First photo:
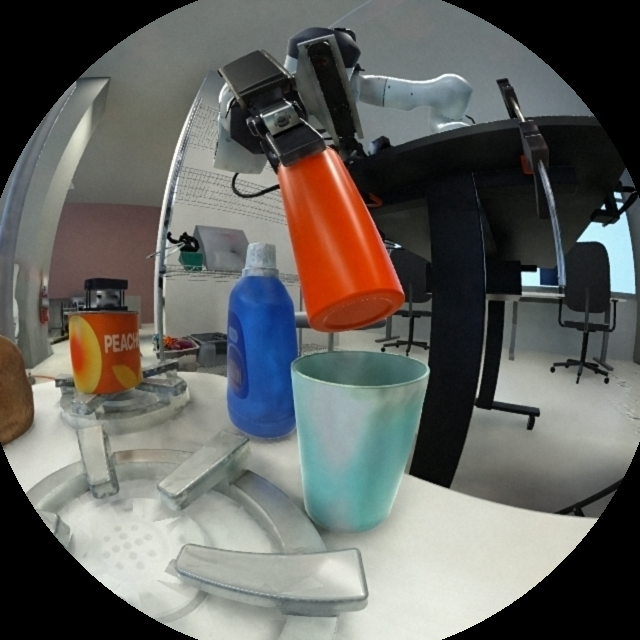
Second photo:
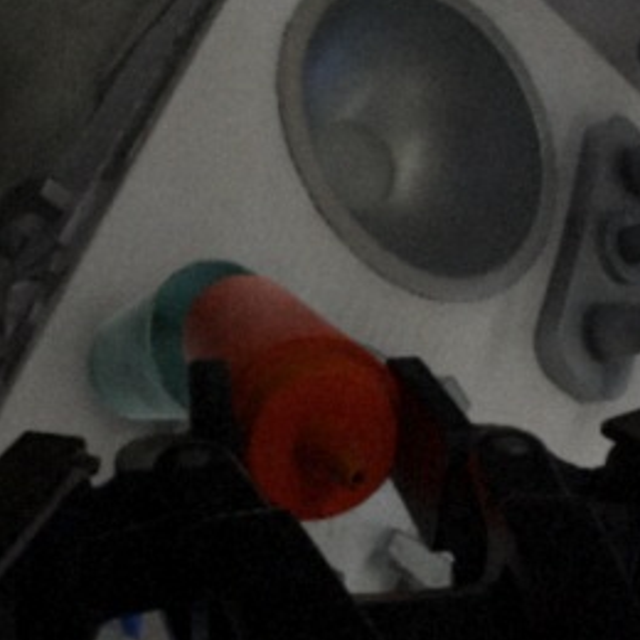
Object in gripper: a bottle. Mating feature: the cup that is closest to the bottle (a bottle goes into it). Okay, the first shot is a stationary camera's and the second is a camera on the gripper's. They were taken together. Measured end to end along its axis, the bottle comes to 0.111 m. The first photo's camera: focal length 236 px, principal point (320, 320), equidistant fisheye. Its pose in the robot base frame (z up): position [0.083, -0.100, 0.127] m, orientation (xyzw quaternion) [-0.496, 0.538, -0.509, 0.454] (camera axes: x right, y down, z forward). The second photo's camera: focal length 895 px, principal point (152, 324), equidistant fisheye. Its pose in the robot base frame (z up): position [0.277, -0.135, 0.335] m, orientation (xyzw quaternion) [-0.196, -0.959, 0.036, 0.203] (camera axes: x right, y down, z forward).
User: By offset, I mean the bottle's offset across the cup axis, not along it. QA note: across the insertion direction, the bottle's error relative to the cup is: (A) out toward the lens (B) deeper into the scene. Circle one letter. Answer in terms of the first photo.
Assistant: B

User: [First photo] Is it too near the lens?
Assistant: No

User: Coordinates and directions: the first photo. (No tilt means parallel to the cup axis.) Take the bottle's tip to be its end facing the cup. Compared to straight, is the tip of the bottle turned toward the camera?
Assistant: Yes

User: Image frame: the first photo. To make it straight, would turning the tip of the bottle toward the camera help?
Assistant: No

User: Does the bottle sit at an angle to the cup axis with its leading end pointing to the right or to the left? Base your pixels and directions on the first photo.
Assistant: right

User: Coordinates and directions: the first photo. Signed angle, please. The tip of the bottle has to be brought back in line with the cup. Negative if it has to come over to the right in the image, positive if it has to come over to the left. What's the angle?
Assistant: 17°
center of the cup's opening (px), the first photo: (360, 363)
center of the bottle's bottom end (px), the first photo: (358, 315)
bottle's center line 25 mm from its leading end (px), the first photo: (340, 256)
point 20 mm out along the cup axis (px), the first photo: (362, 304)
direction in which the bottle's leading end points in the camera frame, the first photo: [0.22, 0.92, -0.34]
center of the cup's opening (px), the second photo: (222, 338)
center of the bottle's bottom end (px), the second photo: (243, 336)
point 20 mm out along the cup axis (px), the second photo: (255, 328)
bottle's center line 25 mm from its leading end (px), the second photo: (259, 357)
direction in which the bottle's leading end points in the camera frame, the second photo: [-0.06, -0.19, 0.98]
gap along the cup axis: 16.3 mm
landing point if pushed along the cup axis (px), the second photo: (217, 344)
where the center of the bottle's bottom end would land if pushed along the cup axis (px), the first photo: (356, 362)

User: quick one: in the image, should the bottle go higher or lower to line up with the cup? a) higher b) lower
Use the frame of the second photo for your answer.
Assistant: a

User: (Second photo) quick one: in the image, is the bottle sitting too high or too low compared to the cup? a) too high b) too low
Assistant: b
